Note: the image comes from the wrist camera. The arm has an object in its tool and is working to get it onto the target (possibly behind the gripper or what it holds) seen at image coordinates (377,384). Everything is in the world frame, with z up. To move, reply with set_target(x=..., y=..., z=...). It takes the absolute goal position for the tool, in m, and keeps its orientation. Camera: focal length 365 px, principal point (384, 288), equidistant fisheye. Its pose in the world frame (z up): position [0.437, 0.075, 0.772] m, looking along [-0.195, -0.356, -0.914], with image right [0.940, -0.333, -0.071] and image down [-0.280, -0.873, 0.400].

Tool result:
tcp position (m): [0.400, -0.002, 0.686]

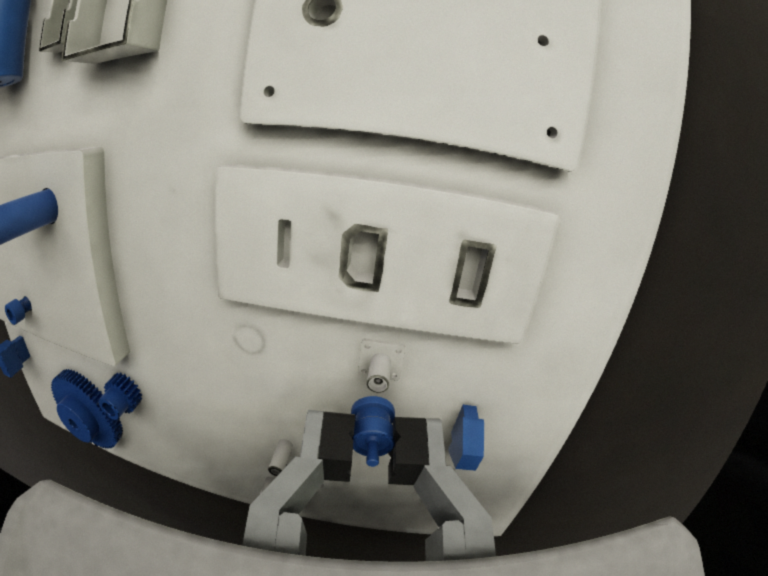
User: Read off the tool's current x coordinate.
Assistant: 0.400 m
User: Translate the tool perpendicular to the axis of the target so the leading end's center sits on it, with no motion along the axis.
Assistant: set_target(x=0.400, y=-0.002, z=0.686)
